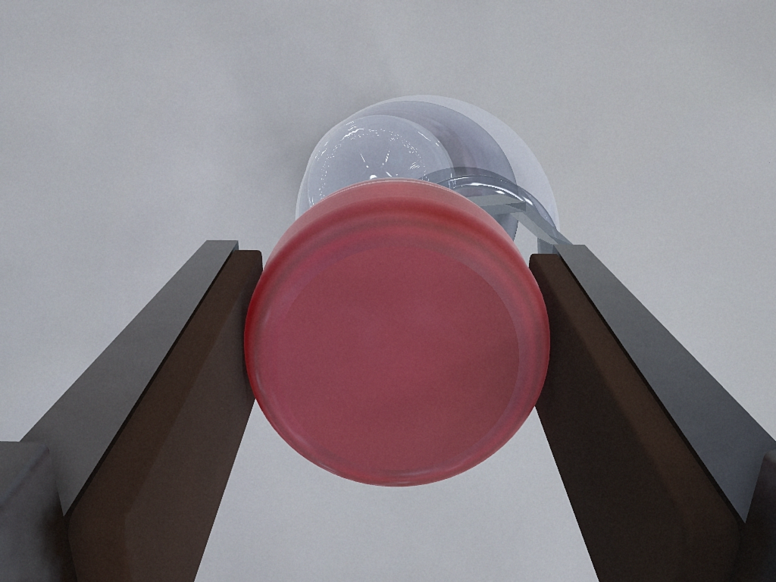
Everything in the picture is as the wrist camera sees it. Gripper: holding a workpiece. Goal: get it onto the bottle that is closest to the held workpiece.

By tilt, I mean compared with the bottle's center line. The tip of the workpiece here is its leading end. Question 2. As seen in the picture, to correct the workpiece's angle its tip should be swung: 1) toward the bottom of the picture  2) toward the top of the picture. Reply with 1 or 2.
1
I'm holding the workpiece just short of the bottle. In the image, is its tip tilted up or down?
Up
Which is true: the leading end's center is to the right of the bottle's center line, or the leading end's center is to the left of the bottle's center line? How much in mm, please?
left, 17 mm
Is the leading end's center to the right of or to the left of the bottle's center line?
left
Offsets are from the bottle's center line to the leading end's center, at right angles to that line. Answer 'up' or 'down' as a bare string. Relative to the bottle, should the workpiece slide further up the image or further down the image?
down
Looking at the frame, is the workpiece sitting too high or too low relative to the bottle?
Too high
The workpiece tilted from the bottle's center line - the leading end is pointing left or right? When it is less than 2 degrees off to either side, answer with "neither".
right
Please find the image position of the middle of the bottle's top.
[495, 289]
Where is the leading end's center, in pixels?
[394, 304]
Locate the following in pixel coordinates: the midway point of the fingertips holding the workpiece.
[394, 307]
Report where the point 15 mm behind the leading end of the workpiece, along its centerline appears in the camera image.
[396, 351]
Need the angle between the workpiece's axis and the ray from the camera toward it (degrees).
19 degrees
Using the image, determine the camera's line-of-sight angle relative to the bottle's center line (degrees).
19 degrees
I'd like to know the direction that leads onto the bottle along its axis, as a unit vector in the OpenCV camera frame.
[-0.10, -0.22, 0.97]
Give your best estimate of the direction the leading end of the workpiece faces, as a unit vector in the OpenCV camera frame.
[0.00, -0.30, 0.95]
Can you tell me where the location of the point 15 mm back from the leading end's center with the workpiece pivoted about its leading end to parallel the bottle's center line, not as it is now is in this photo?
[410, 339]
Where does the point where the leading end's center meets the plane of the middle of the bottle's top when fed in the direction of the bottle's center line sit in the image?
[382, 278]
